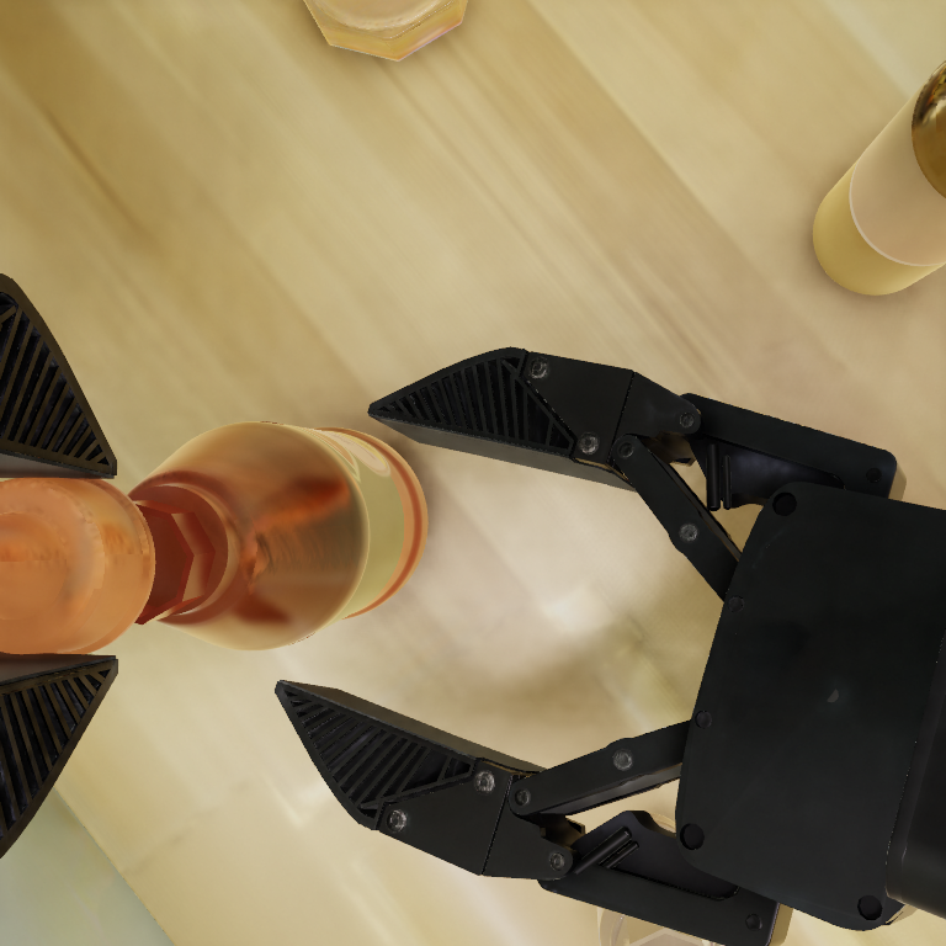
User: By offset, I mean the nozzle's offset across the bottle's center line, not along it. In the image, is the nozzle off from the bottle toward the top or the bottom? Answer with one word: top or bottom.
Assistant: top
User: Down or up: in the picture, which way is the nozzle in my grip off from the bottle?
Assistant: up
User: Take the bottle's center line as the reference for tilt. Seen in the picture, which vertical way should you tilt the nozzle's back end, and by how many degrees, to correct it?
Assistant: Down, 4°
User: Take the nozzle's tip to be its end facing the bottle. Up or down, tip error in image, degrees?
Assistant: Down 4°
